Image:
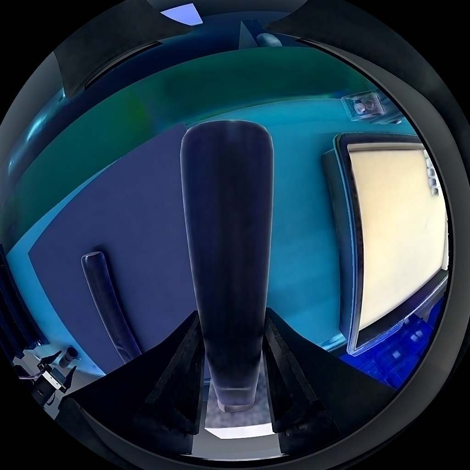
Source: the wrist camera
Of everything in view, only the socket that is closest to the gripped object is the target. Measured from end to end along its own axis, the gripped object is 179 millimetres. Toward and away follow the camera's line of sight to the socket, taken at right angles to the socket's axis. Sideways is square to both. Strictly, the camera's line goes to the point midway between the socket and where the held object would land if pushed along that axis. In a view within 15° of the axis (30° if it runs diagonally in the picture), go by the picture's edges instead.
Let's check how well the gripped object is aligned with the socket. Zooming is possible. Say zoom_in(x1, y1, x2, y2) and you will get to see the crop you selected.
zoom_in(130, 290, 280, 440)
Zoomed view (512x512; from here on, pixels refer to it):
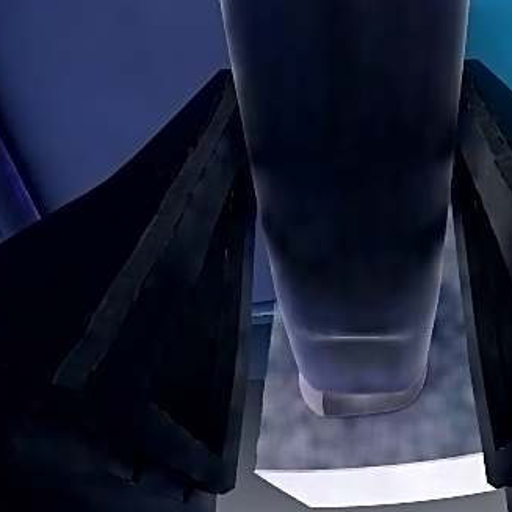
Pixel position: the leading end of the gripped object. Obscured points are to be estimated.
[361, 348]
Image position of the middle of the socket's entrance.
[361, 368]
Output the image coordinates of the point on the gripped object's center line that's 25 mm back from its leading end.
[359, 311]
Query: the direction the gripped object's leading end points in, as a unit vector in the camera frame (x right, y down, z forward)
[0.02, 0.95, 0.31]
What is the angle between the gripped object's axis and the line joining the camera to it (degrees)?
21°
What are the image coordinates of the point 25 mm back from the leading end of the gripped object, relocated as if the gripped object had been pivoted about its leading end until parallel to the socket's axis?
[330, 303]
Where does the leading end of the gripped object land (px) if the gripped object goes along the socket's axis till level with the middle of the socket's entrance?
[367, 358]
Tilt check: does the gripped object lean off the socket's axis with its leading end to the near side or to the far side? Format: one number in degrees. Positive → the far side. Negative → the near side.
13
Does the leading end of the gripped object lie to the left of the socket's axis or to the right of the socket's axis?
right
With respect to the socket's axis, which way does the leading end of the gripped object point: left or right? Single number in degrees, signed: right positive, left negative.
-10
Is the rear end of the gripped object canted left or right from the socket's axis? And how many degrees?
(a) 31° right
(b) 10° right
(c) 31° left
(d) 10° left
b
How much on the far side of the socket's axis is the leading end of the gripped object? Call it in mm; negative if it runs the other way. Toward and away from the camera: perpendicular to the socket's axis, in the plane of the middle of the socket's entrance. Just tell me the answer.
2.0
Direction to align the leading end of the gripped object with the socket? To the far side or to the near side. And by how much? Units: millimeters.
near side, 2.0 mm
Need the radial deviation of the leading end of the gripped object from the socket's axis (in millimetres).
3.5 mm
